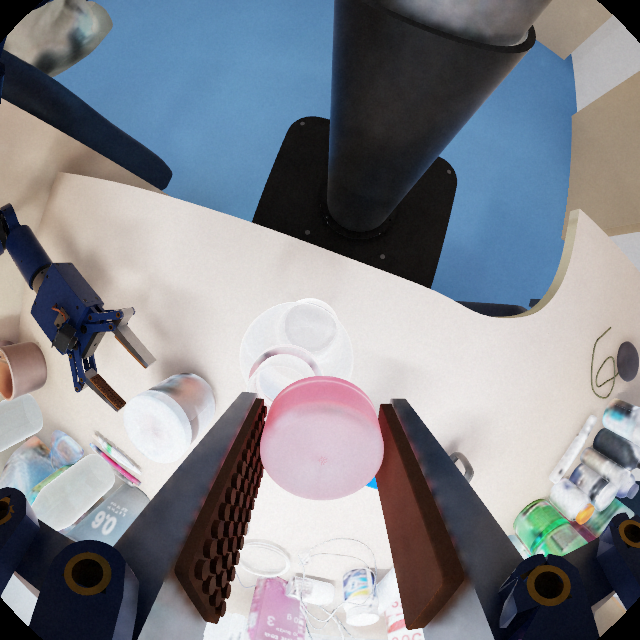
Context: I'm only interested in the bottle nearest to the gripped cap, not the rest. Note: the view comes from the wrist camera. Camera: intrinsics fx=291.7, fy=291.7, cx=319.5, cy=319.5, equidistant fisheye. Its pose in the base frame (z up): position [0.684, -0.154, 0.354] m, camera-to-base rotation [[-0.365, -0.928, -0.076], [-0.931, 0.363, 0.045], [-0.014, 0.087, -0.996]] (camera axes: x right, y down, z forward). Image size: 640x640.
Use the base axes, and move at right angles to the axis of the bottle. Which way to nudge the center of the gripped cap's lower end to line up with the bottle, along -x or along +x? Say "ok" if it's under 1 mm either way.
+x

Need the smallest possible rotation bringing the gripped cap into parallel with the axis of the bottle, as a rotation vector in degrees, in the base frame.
[2, 4, 0]

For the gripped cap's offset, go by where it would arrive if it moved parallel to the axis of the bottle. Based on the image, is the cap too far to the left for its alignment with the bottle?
No

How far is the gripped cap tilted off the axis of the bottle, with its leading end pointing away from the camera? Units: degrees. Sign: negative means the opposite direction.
-4

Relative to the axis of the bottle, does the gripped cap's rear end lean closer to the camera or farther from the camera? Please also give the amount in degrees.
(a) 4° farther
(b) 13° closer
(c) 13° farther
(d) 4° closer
a

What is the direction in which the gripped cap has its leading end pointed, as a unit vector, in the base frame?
[0.07, -0.03, -1.00]
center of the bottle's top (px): [280, 396]
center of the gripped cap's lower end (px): [322, 425]
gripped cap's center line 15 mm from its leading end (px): [321, 456]
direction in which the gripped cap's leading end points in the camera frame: [0.01, -0.16, 0.99]
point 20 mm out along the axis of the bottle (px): [270, 419]
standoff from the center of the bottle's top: 23.8 mm
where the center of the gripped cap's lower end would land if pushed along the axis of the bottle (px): [322, 397]
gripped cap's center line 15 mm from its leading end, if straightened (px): [321, 452]
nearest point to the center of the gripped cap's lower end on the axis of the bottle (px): [268, 424]
